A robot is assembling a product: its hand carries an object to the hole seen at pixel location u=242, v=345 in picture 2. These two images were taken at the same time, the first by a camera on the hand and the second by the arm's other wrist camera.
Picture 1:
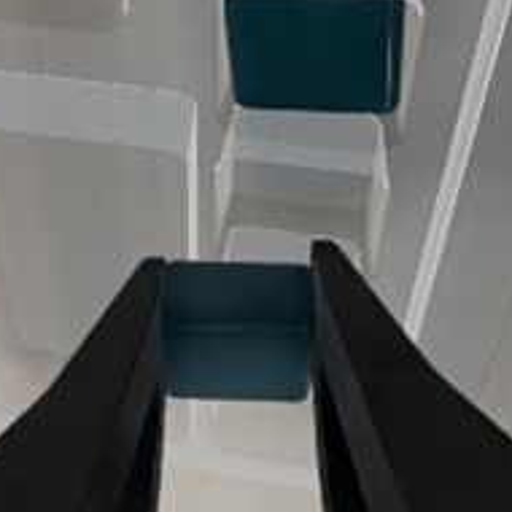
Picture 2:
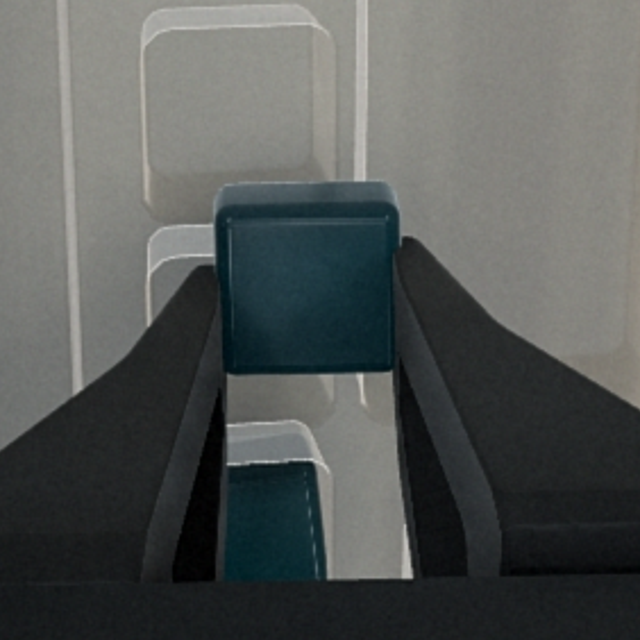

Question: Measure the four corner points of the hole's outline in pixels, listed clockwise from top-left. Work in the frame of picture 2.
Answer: (145, 259), (336, 250), (334, 427), (149, 438)

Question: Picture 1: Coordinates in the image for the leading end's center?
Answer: (237, 297)

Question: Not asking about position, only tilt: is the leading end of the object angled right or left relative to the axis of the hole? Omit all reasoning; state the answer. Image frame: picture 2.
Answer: right

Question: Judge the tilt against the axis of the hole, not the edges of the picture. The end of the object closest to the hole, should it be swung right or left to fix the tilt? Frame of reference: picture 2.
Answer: It should be swung left.

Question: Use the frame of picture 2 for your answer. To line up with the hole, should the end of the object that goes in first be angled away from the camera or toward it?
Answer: toward

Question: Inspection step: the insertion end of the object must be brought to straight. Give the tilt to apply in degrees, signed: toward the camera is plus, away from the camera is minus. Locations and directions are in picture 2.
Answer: 2.7°

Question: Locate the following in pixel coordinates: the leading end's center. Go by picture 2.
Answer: (305, 260)

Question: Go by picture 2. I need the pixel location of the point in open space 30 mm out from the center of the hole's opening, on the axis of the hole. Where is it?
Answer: (275, 478)

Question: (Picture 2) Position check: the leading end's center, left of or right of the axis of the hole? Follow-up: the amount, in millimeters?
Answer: right, 10 mm

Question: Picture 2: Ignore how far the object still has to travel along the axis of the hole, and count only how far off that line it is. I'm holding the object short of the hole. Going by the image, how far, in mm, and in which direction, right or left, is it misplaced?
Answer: 10 mm, right

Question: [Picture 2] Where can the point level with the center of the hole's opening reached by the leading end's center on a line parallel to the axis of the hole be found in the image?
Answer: (301, 247)

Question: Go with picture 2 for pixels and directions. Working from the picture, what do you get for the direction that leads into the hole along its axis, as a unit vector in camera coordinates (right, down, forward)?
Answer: [-0.10, -0.31, 0.95]

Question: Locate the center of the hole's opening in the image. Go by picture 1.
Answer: (296, 227)

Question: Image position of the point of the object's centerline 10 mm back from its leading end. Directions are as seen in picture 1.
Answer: (236, 369)

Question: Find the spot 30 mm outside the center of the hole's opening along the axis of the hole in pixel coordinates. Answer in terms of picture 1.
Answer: (275, 467)

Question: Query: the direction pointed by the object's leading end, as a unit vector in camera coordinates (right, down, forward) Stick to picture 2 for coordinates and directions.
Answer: [0.02, -0.29, 0.96]

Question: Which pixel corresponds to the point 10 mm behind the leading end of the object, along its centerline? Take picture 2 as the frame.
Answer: (309, 296)

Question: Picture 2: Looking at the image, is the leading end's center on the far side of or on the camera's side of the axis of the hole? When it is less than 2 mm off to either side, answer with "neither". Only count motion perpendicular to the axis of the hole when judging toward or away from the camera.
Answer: camera's side

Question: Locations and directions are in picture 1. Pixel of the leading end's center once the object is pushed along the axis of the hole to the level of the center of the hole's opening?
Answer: (241, 274)
